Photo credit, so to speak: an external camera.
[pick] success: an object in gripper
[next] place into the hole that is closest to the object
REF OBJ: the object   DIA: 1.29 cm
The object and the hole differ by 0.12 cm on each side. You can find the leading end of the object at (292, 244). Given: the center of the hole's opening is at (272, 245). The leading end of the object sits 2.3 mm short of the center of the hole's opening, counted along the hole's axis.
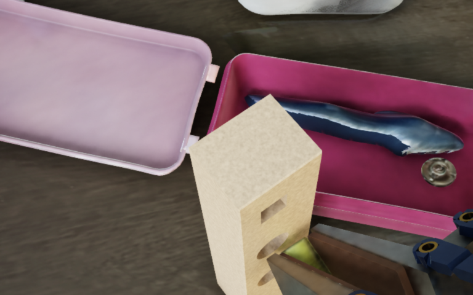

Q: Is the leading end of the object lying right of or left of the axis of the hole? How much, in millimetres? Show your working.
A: Leading end at (292, 244), hole at (272, 245)
Gap along the axis ≈ 2.3 mm
Pushed straight in, it lands at (288, 240)
Its miss has a component of 15.9 px right
Scale that way ≈ 2.6 px/mm
Offset = 15.9 / 2.6 = 6.1 mm
Final answer: Right, 6.1 mm
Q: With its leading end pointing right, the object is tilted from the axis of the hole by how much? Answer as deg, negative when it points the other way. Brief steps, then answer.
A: Leading end at (292, 244)
10 mm back along its center line: (306, 266)
If it were straight, that would be at (308, 264)
The difference has a component of 2.5 px left
At about 2.6 px/mm, that's 2.5 / 2.6 = 1.0 mm
Its back end leans asin(1.0 / 10) = 6° that way, so its leading end points right
Final answer: +6
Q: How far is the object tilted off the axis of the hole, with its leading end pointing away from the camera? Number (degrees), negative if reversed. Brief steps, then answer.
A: If it were straight, the object would be seen about 76° from end-on
It's seen about 91° from end-on
Its back end leans 91 - 76 = 15° away from the camera, so its leading end points towards the camera
Final answer: -15
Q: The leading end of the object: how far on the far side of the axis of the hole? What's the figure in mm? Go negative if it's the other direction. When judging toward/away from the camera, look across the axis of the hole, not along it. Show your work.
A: Leading end at (292, 244), hole at (272, 245)
Gap along the axis ≈ 2.3 mm
Pushed straight in, it lands at (288, 240)
Its miss has a component of 5.8 px away from the camera
Scale that way ≈ 0.65 px/mm
Offset = 5.8 / 0.65 = 8.9 mm
Final answer: +8.9
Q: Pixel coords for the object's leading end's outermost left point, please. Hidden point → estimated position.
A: (278, 254)
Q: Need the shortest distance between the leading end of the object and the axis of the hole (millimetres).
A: 10.8 mm
